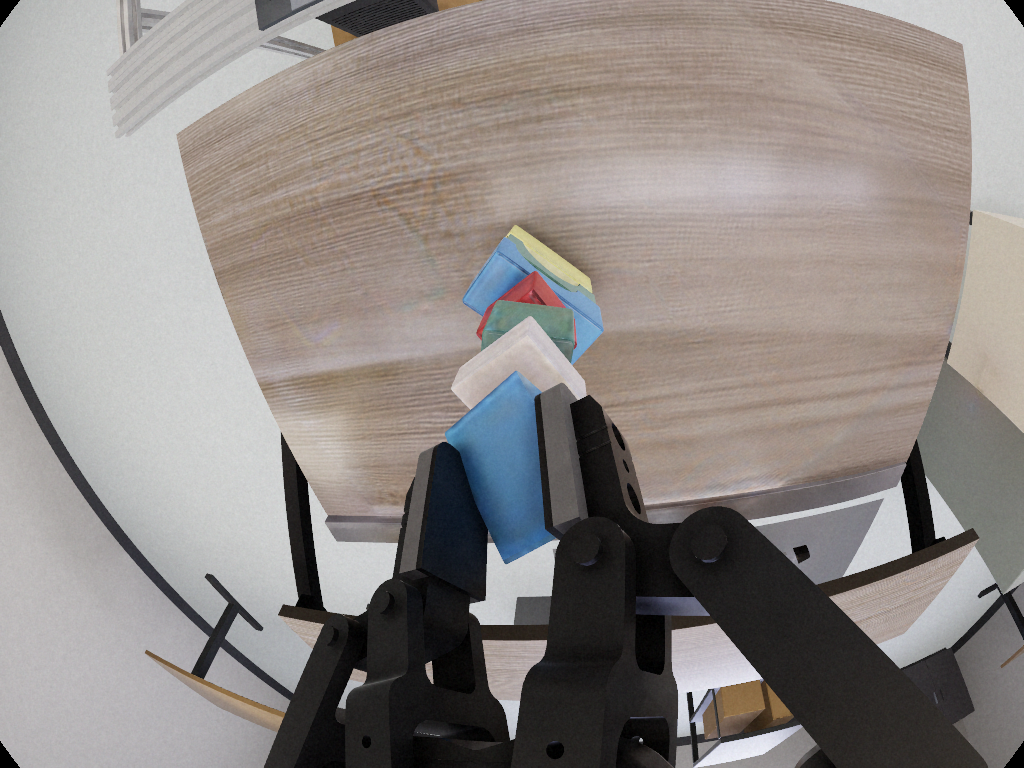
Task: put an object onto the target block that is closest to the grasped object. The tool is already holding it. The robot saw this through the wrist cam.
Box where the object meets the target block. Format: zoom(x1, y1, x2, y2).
zoom(320, 240, 650, 570)
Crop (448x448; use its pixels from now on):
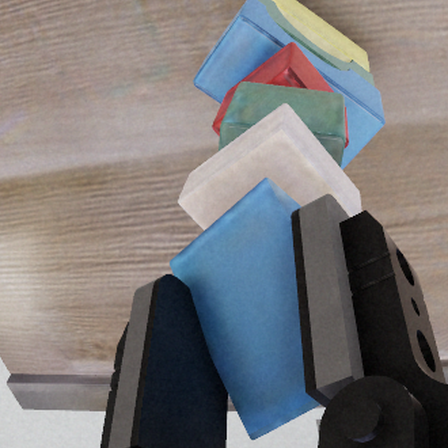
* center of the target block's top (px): (268, 214)
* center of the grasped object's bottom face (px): (267, 263)
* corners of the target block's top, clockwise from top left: (173, 204), (281, 126), (365, 224), (257, 288)
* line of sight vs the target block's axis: 33°
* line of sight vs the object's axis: 38°
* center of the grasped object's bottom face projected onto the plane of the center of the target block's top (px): (273, 227)
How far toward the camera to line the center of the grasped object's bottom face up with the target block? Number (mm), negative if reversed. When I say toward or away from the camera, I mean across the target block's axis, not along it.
3
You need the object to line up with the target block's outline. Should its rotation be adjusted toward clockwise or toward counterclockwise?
It should be adjusted toward clockwise.
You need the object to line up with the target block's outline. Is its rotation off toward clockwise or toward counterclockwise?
It's off toward counterclockwise.
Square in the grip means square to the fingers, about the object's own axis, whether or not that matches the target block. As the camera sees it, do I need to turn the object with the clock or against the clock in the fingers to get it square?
with
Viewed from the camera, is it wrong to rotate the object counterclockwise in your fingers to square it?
Yes
